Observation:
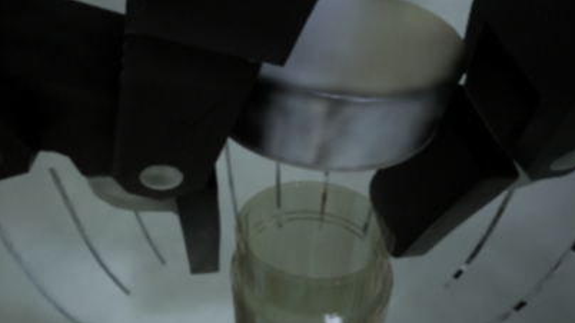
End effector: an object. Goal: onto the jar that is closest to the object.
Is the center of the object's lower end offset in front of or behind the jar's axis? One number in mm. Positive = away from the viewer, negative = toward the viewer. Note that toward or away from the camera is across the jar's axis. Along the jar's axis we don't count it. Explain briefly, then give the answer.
Lower end at [317, 94], jar at [312, 222]
Gap along the axis ≈ 33.5 mm
Pushed straight on, it lands at [308, 224]
Its miss has a component of 2.1 px toward the viewer
Scale that way ≈ 2.6 px/mm
Offset = 2.1 / 2.6 = 0.8 mm
So: -0.8
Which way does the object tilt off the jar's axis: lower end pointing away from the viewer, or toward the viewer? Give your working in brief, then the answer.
If it were straight, the object would be seen about 70° from end-on
It's seen about 59° from end-on
Its back end leans 70 - 59 = 11° toward the viewer, so its lower end points away from the viewer
So: away
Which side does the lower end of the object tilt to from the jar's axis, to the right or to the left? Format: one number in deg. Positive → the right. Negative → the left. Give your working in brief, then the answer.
Lower end at [317, 94]
10 mm back along its center line: [327, 45]
If it were straight, that would be at [321, 40]
The difference has a component of 6.7 px to the right
At about 5.69 px/mm, that's 6.7 / 5.69 = 1.2 mm
Its back end leans asin(1.2 / 10) = 7° that way, so its lower end points to the left
So: -7
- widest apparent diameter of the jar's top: 159 px
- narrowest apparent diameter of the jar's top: 102 px
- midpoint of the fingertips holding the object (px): [298, 229]
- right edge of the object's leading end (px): [434, 109]
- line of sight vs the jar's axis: 50°
